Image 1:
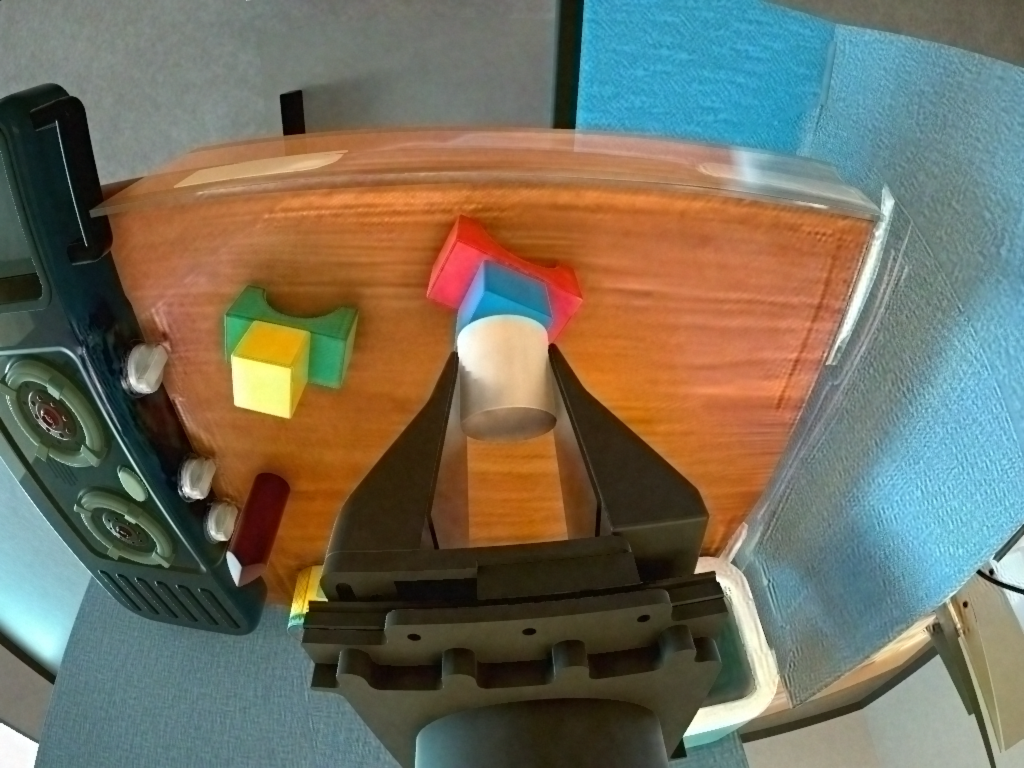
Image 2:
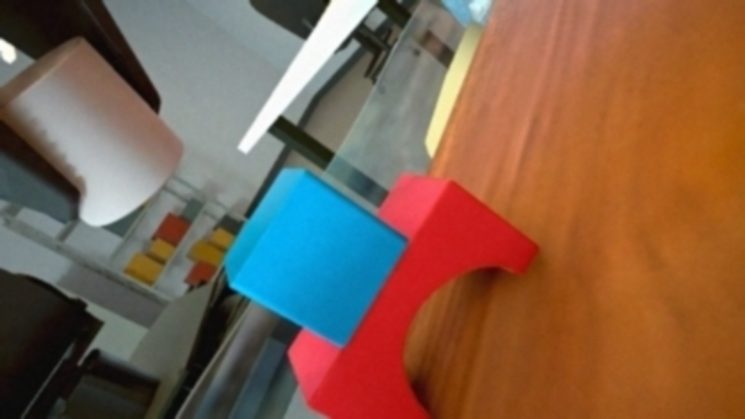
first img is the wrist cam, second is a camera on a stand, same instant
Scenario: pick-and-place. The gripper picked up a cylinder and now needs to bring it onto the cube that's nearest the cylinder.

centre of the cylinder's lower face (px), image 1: (502, 338)
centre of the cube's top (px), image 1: (503, 335)
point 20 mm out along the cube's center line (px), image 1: (504, 366)
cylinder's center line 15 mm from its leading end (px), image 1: (505, 381)
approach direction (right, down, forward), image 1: [-0.04, -0.61, 0.79]
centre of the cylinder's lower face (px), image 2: (136, 180)
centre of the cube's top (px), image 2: (259, 219)
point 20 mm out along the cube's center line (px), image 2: (181, 171)
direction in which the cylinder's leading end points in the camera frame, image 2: [0.45, 0.64, 0.63]
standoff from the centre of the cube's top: 27.5 mm
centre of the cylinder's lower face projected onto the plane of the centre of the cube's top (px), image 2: (236, 238)
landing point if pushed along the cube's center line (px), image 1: (500, 297)

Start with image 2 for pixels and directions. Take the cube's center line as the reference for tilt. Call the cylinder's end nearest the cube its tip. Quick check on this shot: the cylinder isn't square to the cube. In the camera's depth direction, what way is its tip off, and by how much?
Away from the camera, 24°

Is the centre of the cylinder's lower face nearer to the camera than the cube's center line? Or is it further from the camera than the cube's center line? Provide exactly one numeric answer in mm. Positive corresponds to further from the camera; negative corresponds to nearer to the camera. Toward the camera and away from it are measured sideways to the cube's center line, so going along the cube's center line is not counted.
14.7

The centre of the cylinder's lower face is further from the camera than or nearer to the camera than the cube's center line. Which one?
further

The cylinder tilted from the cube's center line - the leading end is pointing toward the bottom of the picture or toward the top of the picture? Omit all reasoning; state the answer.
down

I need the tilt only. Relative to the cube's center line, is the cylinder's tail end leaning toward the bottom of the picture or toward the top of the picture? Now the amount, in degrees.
up, 12°
